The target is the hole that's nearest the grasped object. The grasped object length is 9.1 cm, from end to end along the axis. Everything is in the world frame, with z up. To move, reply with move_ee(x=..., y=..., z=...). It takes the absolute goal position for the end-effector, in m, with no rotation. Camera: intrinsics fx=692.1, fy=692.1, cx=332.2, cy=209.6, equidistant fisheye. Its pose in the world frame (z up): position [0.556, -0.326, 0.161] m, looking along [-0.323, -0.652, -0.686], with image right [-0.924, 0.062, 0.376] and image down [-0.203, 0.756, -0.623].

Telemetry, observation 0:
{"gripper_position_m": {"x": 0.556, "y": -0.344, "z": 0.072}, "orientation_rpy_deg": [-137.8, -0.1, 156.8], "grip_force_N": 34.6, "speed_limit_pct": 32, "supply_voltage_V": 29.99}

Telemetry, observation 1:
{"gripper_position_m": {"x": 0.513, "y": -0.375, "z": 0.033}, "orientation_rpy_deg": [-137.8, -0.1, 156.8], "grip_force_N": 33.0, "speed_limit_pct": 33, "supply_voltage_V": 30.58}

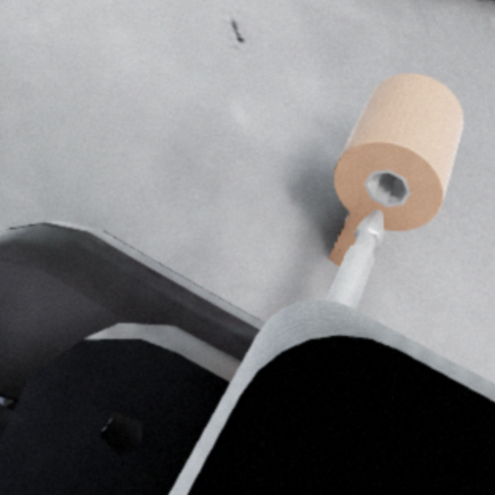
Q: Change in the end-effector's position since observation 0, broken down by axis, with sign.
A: {"x": -0.043, "y": -0.031, "z": -0.039}
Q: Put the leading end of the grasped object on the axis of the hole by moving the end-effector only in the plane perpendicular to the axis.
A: move_ee(x=0.513, y=-0.375, z=0.035)
